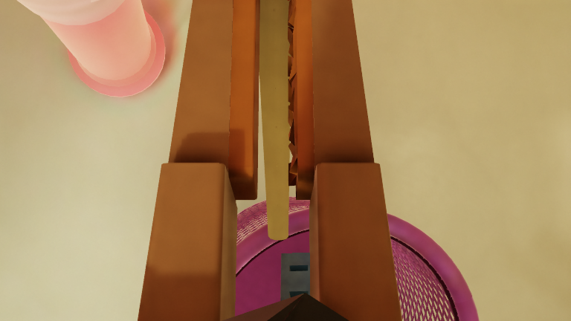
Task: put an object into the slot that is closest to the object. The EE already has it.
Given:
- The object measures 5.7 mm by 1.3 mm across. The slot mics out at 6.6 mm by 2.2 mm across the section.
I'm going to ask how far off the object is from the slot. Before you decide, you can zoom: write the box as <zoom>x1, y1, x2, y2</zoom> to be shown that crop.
<zoom>210, 160, 370, 320</zoom>
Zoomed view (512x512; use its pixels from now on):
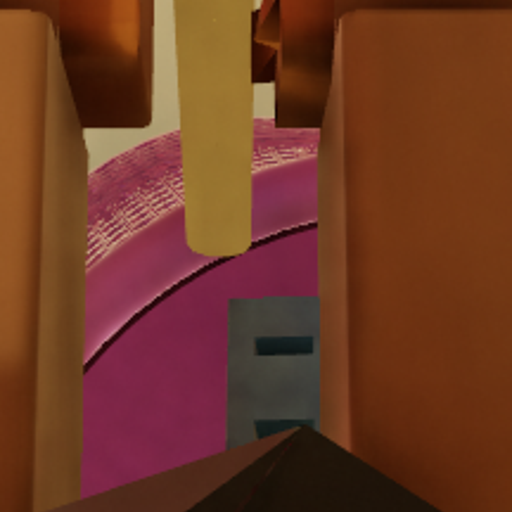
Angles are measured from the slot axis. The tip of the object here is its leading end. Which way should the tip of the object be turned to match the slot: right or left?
Right
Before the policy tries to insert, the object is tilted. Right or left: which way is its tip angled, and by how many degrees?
Left, 4.7 degrees
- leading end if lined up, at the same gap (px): (249, 252)
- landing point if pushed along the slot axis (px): (258, 426)
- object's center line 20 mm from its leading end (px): (217, 150)
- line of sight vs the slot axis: 21.8°
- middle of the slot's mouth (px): (283, 429)
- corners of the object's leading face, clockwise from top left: (192, 242), (246, 243), (246, 257), (191, 256)
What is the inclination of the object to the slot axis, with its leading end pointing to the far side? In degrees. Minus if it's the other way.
4.1
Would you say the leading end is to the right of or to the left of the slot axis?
left
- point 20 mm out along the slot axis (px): (269, 354)
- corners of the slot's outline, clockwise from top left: (253, 420), (314, 419), (314, 438), (253, 439)
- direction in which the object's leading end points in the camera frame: [0.00, 0.52, 0.86]
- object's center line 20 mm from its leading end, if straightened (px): (194, 139)
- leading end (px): (219, 250)
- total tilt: 6.2°
